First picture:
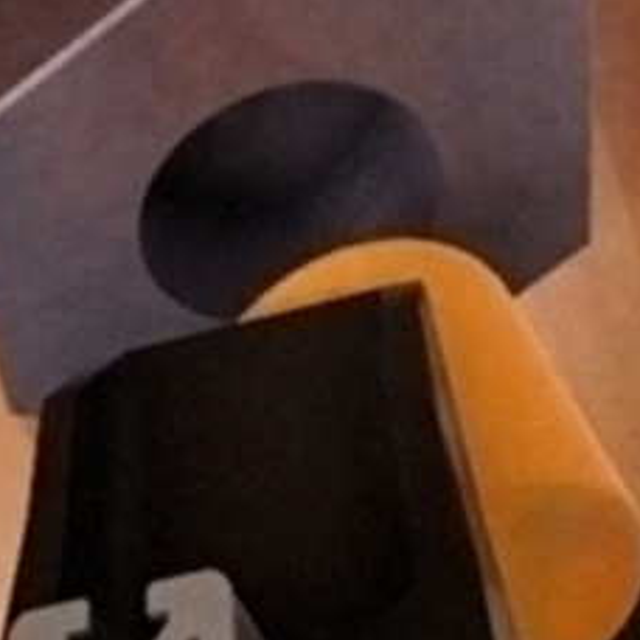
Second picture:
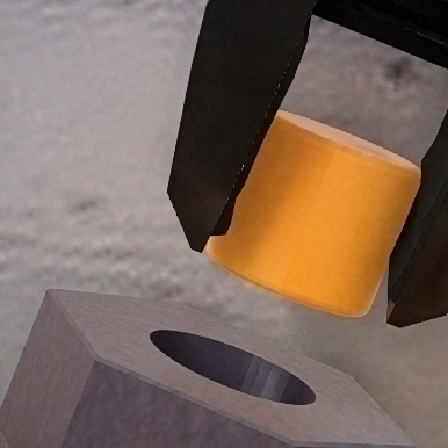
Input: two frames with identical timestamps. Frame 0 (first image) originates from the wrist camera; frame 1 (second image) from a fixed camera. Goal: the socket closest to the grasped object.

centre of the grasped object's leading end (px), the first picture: [360, 357]
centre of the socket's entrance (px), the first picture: [295, 206]
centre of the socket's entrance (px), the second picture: [233, 366]
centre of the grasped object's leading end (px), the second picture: [285, 285]
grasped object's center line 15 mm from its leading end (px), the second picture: [320, 197]
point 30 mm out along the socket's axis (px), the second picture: [303, 192]
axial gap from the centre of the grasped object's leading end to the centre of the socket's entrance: 15 mm
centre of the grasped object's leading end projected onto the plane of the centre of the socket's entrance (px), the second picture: [250, 372]
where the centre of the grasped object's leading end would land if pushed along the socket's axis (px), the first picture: [306, 226]
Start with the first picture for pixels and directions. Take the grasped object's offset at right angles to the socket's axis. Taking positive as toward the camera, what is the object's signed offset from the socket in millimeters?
-3 mm
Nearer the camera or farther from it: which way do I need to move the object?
Nearer the camera.
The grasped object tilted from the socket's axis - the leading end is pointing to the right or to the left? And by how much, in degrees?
3° left
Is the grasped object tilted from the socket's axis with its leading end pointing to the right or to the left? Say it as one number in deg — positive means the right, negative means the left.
-3
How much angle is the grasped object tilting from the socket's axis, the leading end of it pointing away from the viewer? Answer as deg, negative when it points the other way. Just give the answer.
0
